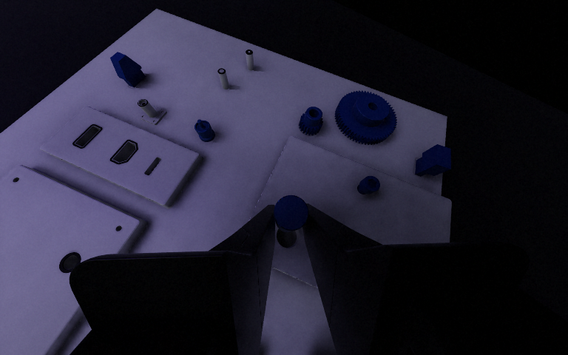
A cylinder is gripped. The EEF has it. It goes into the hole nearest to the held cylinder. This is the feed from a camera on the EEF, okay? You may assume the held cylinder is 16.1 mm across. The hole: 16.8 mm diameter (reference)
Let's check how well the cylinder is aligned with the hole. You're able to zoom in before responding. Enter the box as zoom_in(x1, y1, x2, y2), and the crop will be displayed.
zoom_in(220, 160, 320, 260)
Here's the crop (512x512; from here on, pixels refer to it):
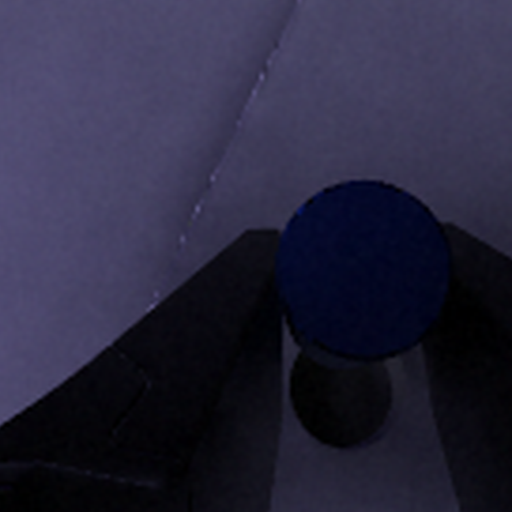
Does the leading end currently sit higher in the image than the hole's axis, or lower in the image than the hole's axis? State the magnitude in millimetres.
Higher, 10 mm
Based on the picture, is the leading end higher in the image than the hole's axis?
Yes
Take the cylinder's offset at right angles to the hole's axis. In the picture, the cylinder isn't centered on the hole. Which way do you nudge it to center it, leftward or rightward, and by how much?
Rightward, 1 mm
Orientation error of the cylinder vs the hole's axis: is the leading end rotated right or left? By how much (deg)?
Right, 3 deg
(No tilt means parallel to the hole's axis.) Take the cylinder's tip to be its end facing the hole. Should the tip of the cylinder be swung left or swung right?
It should be swung left.
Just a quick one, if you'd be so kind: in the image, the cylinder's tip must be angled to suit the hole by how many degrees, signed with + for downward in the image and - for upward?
+3°
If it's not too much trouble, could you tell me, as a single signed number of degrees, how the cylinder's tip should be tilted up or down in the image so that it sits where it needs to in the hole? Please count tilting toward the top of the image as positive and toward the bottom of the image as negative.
-3°
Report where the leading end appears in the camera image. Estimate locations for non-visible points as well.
(342, 309)
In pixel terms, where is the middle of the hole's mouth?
(348, 385)
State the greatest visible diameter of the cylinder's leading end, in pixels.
117 px
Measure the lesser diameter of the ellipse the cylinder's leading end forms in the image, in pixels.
113 px
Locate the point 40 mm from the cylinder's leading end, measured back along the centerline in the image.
(359, 278)
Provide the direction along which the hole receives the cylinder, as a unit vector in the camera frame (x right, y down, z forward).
[-0.08, 0.35, 0.93]
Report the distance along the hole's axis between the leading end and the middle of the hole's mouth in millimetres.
Unclear from nearly end-on: probably 0 to 10 mm. A side view would help.
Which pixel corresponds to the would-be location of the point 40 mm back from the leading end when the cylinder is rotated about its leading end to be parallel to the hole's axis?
(381, 259)
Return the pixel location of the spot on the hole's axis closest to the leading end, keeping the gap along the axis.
(353, 383)
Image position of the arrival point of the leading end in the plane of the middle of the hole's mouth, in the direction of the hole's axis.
(338, 315)
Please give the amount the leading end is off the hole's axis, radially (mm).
10 mm
